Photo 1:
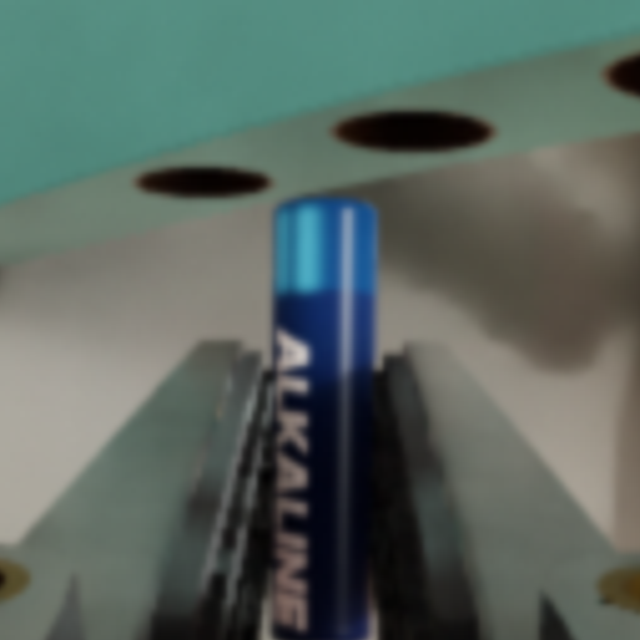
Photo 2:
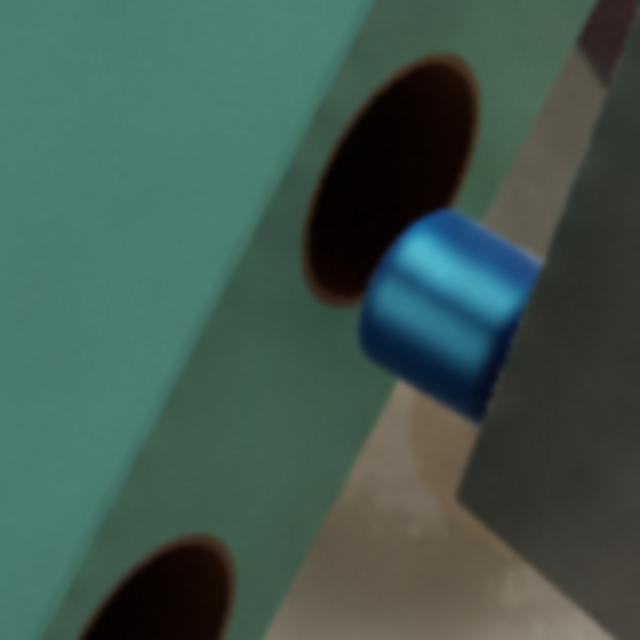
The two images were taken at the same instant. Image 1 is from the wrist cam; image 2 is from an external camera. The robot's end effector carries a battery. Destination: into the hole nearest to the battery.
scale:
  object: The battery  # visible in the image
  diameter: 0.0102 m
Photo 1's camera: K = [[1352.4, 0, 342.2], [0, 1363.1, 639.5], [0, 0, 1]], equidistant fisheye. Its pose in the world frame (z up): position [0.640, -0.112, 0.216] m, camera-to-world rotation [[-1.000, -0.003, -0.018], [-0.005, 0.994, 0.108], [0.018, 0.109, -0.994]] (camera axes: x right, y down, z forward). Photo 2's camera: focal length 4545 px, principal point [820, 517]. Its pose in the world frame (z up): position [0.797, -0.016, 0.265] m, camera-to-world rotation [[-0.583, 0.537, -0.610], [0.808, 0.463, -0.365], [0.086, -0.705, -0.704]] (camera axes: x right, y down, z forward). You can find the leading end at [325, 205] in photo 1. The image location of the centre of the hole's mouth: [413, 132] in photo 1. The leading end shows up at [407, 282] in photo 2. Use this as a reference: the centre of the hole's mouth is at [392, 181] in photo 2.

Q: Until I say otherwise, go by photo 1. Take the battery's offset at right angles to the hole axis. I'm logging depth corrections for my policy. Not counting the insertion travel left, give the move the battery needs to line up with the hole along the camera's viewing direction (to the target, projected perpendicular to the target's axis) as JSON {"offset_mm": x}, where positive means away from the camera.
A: {"offset_mm": 3}

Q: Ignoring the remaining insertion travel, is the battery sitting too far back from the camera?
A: No.

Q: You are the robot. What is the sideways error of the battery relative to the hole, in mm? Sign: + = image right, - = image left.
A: -9 mm

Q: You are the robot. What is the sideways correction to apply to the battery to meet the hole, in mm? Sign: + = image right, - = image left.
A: +9 mm

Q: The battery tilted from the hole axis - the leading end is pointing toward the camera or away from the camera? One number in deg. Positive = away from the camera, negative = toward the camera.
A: -1
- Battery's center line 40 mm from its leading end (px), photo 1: [320, 609]
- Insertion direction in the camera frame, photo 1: [0.01, -0.99, -0.11]
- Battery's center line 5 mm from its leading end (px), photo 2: [472, 321]
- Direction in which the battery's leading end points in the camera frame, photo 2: [-0.80, -0.48, 0.36]
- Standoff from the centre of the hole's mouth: 8 mm
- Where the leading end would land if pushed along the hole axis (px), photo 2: [298, 219]
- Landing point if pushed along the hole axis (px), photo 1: [326, 124]
